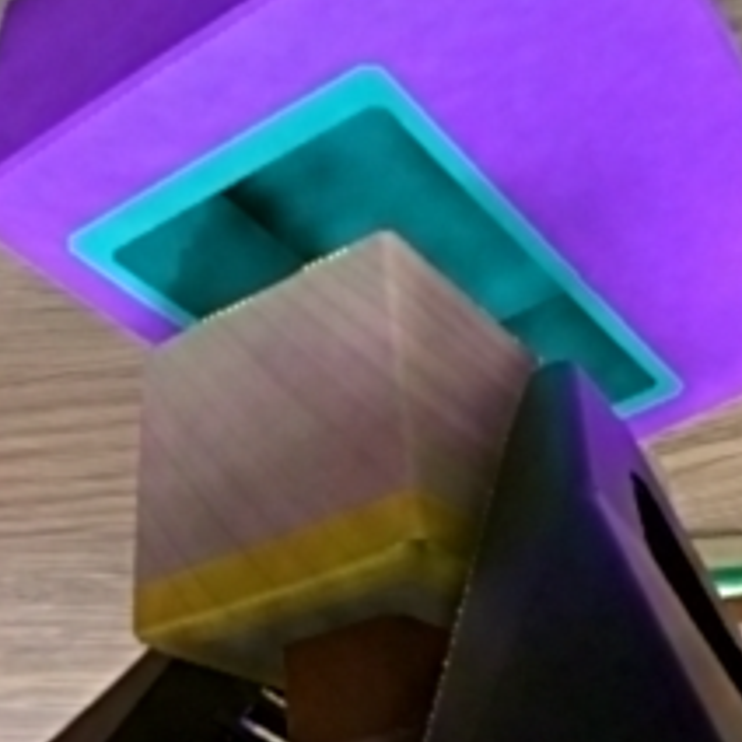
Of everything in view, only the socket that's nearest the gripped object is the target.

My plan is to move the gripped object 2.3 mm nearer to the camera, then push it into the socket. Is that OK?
Yes. It's already straight, so go ahead.

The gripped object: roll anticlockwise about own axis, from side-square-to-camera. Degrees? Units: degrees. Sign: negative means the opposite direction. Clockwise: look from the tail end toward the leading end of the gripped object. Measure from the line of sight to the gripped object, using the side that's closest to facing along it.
+29.8
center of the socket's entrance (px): [418, 334]
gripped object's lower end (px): [435, 417]
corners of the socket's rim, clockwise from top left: [105, 255], [379, 100], [660, 384], [443, 475]
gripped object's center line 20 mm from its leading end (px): [458, 574]
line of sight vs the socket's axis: 55.6°
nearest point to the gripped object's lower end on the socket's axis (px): [428, 408]
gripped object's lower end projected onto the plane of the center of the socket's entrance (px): [425, 344]
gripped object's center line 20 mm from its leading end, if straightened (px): [460, 575]
